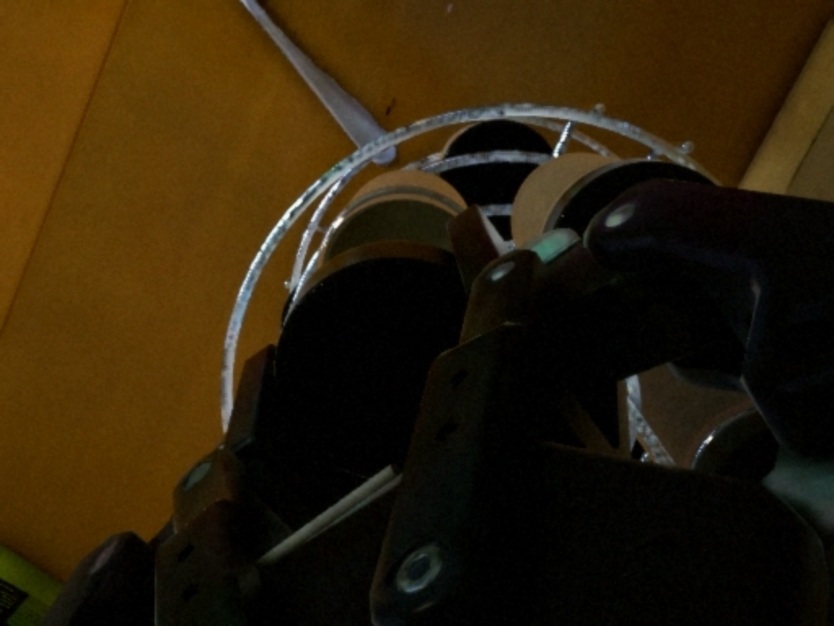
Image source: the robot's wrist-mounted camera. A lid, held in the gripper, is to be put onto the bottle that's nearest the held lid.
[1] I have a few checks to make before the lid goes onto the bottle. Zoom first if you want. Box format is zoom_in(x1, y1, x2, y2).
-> zoom_in(210, 140, 590, 520)
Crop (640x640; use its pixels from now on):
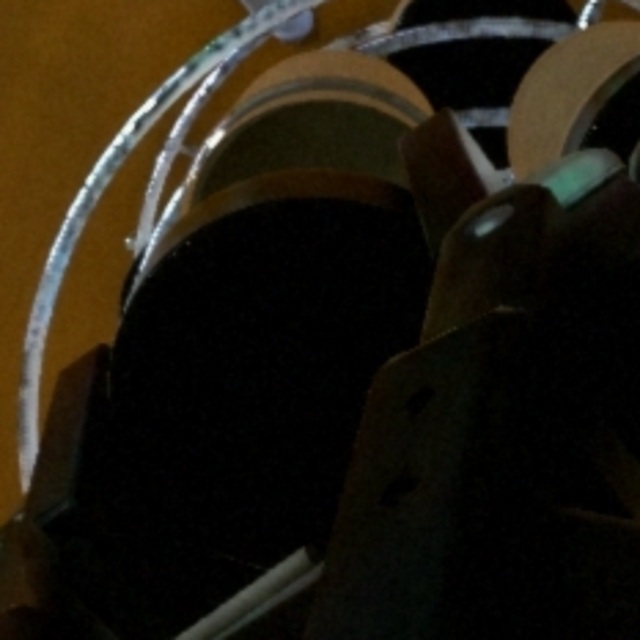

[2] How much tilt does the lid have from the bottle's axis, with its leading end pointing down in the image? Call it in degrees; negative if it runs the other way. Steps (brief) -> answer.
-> Leading end at (317, 355)
10 mm back along its center line: (315, 390)
If it were straight, that would be at (314, 378)
The difference has a component of 12.0 px down in the image
At about 8.78 px/mm, that's 12.0 / 8.78 = 1.4 mm
Its rear end leans asin(1.4 / 10) = 8° that way, so its leading end points up in the image
Answer: -8

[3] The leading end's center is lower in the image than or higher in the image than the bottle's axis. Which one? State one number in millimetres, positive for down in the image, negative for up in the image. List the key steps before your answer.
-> Leading end at (317, 355), bottle at (326, 232)
Gap along the axis ≈ 38.5 mm
Pushed straight on, it lands at (324, 285)
Its miss has a component of 53.9 px down in the image
Scale that way ≈ 6.92 px/mm
Offset = 53.9 / 6.92 = 7.8 mm
Answer: +7.8
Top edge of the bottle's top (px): (325, 99)
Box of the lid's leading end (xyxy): [122, 167, 511, 526]
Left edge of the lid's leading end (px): (122, 355)
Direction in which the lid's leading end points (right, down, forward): [0.00, -0.34, 0.94]
